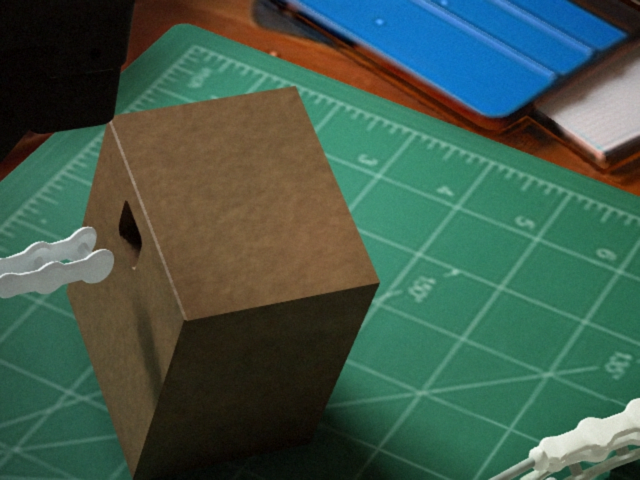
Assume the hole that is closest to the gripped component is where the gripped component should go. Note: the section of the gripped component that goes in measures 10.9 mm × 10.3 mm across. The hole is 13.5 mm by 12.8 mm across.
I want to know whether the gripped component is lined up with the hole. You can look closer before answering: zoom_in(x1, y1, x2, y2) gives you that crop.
zoom_in(0, 120, 210, 330)
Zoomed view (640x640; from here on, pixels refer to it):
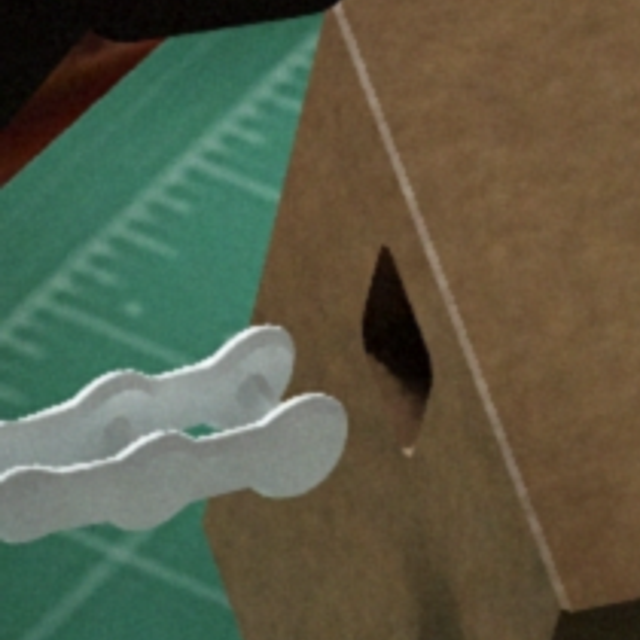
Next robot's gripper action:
Tilt the gripped component's back end 2 degrees toward the top of the picture and 14 degrees away from the viewer, pivoting on its leading end. Twist it 11 degrees clockwise, as seen from its back end. Shift the gripped component 2.7 mm toward the top of the picture and 5.8 mm toward the viewer. Then slide it straight in.
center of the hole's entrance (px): (396, 352)
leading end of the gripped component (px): (317, 403)
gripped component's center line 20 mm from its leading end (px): (90, 454)
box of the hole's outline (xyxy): [357, 233, 436, 470]
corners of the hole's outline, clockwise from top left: (383, 233), (436, 372), (408, 470), (357, 333)
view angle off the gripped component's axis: 60 degrees
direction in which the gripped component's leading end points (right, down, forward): [0.79, -0.19, 0.58]
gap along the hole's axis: 5.1 mm
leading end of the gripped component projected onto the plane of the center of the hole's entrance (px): (380, 391)
